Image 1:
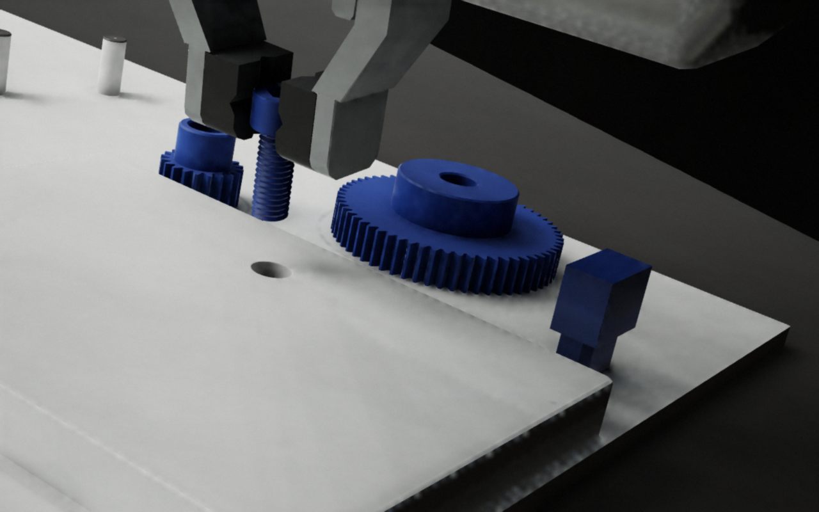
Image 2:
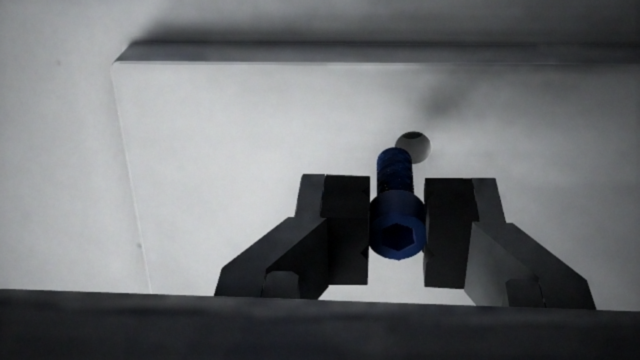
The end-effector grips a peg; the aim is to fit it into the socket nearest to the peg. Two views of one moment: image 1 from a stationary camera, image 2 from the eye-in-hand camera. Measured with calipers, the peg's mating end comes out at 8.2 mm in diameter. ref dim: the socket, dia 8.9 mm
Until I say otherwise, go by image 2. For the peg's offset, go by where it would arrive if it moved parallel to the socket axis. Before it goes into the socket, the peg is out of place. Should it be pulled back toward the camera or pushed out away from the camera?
Pushed out

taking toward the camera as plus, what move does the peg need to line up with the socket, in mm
-2.6 mm

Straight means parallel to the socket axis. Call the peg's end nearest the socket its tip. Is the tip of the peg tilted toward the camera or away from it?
toward

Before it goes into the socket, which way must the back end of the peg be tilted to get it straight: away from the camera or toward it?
The back end must be tilted 5.9° toward the camera.

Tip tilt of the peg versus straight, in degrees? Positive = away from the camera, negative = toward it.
-5.9°

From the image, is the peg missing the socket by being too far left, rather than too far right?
Yes
